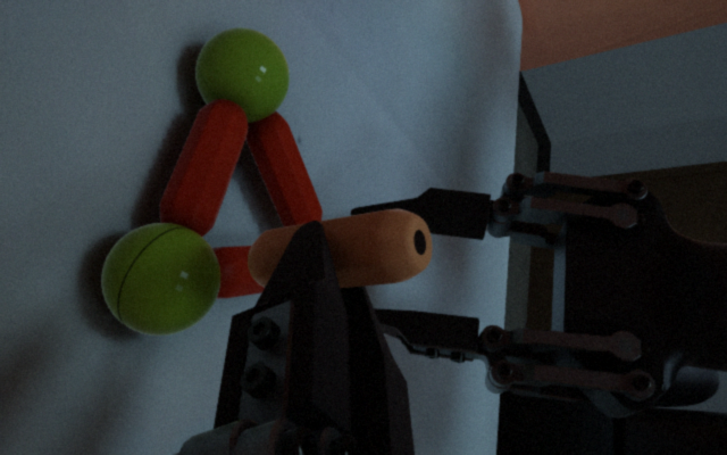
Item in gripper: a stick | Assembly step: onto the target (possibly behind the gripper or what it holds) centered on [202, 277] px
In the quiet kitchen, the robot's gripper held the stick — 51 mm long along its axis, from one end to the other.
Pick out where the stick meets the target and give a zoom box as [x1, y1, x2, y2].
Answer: [130, 55, 530, 455]
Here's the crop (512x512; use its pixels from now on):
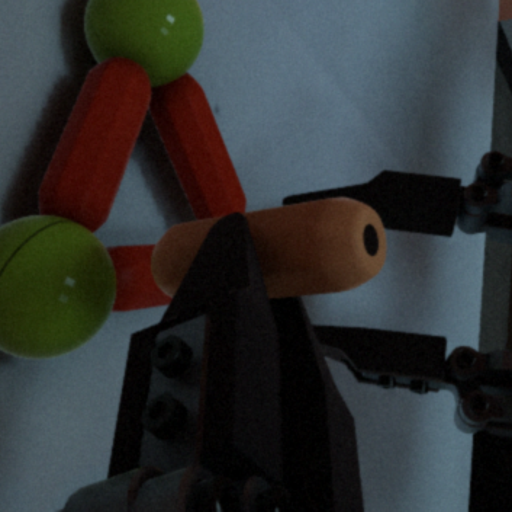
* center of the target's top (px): [92, 284]
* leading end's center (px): [169, 265]
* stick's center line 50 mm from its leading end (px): [368, 240]
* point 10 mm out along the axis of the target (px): [124, 283]
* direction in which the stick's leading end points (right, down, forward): [-0.84, 0.13, 0.54]
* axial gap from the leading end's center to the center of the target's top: 18.5 mm
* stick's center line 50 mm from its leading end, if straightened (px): [372, 253]
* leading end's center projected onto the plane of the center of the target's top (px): [110, 269]
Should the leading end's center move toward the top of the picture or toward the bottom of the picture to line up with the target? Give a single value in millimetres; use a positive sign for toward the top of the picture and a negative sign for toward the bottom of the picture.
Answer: -3.3
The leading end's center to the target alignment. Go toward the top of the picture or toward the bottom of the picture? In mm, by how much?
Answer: down, 3.3 mm
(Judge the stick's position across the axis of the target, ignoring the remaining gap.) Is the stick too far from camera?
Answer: Yes
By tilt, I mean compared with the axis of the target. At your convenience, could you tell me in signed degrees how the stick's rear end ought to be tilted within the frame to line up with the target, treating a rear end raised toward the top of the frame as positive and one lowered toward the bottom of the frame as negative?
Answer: -3°
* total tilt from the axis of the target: 3°
